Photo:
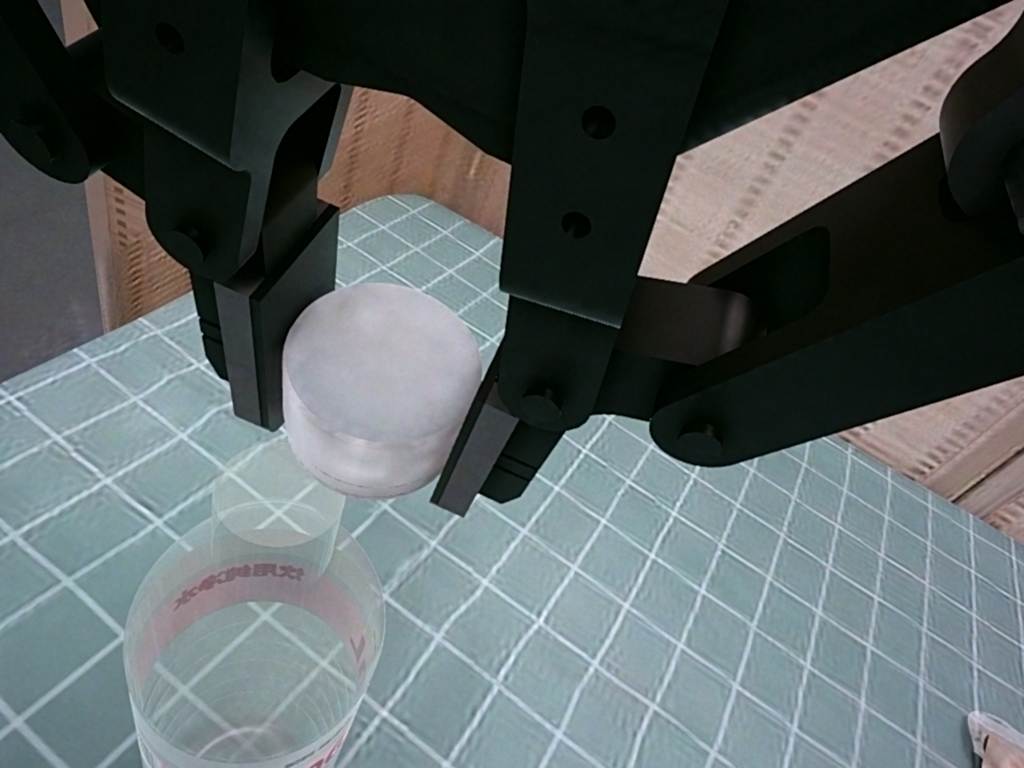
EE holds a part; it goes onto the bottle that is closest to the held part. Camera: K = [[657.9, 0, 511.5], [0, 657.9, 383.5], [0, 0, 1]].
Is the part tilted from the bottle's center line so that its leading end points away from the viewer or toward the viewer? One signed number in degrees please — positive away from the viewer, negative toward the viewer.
13
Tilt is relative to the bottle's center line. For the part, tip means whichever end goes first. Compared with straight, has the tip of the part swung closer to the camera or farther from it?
farther
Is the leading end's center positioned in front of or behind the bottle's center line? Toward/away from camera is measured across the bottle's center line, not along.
in front
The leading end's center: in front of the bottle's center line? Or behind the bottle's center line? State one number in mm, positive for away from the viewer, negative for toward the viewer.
-2
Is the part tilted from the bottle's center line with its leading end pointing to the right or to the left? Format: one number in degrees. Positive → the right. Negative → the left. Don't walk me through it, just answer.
3
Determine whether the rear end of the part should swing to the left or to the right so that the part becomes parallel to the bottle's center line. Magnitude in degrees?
right, 3 degrees
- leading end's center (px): (375, 421)
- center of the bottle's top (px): (281, 491)
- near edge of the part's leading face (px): (364, 500)
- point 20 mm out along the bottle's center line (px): (289, 429)
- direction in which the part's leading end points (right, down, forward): [-0.25, 0.53, 0.81]
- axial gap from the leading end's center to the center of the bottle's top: 29 mm
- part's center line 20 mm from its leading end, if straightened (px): (397, 340)
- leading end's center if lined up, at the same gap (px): (294, 396)
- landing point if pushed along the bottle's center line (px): (351, 511)
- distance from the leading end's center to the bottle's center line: 15 mm
